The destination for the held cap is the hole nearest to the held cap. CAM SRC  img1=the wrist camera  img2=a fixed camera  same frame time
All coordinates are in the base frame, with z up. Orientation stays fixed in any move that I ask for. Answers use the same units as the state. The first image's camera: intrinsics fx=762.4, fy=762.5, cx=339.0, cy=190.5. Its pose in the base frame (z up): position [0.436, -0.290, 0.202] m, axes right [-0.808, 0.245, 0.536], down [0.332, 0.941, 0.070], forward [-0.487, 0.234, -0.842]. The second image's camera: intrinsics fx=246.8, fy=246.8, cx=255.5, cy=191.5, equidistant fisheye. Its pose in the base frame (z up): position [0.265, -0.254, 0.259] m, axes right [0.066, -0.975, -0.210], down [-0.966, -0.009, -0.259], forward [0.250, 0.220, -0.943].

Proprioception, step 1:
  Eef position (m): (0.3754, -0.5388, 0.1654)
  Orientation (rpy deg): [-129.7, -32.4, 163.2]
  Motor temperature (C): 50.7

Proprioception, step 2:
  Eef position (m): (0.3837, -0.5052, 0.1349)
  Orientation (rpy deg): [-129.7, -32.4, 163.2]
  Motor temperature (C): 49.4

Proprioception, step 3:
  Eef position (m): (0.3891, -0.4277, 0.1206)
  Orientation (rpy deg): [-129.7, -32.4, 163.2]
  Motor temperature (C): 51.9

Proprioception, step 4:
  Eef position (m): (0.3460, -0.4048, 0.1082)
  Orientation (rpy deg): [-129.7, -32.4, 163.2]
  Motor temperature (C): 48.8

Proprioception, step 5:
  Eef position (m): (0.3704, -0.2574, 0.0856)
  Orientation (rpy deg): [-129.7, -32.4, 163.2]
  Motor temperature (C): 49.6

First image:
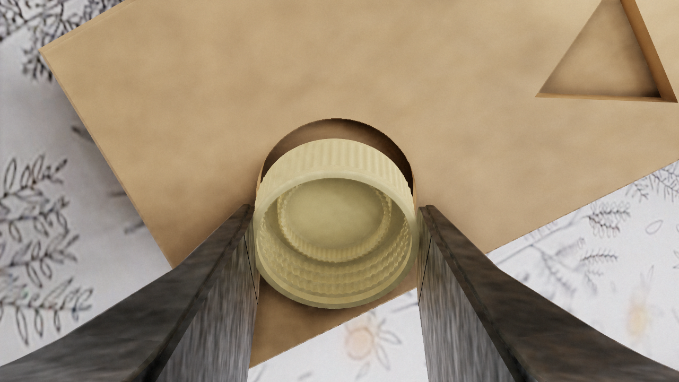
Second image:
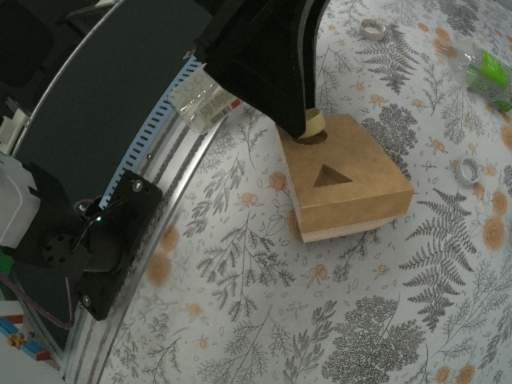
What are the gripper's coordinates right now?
(0.3704, -0.2574, 0.0856)
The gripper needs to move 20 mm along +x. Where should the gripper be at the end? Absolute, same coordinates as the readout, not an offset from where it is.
(0.3904, -0.2574, 0.0856)
